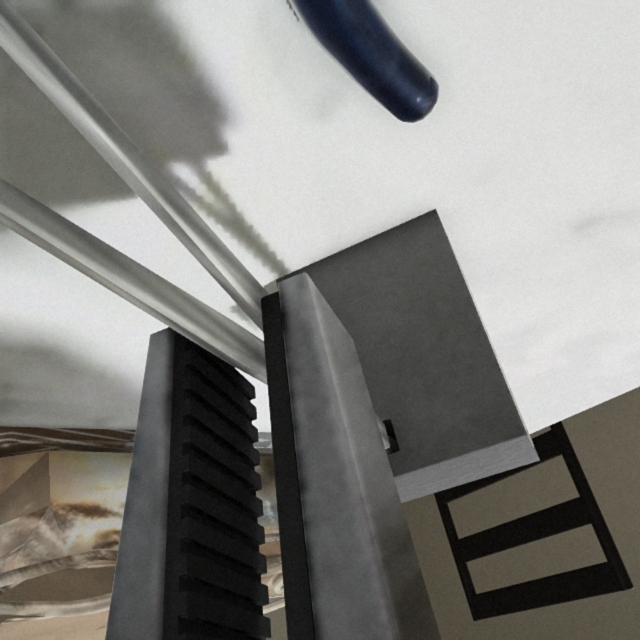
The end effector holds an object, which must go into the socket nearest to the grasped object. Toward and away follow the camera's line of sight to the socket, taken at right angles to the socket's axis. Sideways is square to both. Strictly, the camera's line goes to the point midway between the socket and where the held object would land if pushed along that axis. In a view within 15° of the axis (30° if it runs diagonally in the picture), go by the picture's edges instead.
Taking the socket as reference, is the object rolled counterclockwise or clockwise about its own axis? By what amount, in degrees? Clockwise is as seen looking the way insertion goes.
Clockwise, 1 deg

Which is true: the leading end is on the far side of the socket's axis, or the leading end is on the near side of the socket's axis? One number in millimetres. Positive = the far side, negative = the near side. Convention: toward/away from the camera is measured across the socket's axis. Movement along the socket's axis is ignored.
-0.2

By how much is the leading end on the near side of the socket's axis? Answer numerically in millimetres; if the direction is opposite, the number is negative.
0.2

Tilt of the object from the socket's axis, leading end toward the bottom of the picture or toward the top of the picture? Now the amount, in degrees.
Down, 3 deg

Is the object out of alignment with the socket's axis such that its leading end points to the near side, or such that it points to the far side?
Near side

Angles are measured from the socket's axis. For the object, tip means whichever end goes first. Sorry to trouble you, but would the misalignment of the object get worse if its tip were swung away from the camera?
No

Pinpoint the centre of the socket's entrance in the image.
(385, 437)

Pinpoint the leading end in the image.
(382, 437)

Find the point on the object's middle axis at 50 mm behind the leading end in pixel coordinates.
(296, 367)

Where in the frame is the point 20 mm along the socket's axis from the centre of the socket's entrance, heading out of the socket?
(359, 421)

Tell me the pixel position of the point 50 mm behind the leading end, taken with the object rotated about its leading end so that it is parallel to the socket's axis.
(299, 387)

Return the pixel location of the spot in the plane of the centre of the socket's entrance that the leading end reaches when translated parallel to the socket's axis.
(385, 439)
